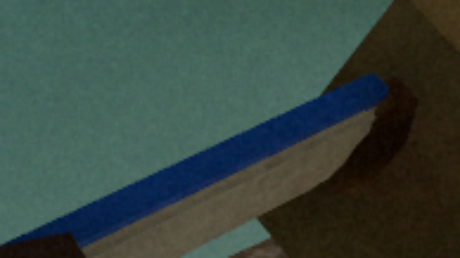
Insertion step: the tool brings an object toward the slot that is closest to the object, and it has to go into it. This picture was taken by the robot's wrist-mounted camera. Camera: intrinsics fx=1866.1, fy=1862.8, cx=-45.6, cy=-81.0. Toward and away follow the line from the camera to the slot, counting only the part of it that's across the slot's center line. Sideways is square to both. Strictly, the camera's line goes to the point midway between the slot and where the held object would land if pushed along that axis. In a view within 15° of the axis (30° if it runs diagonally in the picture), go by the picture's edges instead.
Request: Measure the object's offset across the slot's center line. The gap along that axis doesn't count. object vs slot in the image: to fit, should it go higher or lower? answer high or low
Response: low
